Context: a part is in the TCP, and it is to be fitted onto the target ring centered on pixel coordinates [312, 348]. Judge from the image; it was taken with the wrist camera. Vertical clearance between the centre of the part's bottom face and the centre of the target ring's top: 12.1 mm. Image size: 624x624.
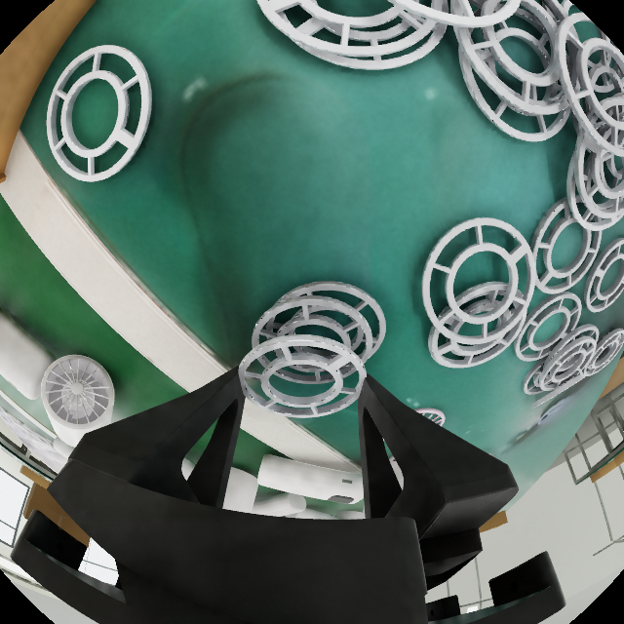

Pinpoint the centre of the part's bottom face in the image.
(302, 377)
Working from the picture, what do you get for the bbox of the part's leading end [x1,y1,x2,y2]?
[241, 333, 363, 409]
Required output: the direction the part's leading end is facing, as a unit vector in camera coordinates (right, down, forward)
[-0.02, -0.63, 0.78]
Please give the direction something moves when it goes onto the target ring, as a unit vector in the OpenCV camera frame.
[0.01, -0.63, 0.78]
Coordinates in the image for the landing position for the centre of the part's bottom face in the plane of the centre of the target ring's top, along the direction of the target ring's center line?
(302, 356)
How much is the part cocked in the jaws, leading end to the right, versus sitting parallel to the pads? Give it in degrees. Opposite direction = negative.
-3
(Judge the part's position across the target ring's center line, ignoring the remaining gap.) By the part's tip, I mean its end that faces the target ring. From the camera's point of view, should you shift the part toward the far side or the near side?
The near side
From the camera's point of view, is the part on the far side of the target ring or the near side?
The far side
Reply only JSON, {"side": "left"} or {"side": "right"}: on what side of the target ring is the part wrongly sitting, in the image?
{"side": "left"}
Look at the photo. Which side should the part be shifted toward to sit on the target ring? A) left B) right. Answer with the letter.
B
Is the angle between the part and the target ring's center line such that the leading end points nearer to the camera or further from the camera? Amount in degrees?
0°
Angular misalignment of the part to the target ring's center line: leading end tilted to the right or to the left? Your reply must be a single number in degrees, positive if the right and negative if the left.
-1
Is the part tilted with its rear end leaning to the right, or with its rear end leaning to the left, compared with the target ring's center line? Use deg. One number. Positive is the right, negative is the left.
1
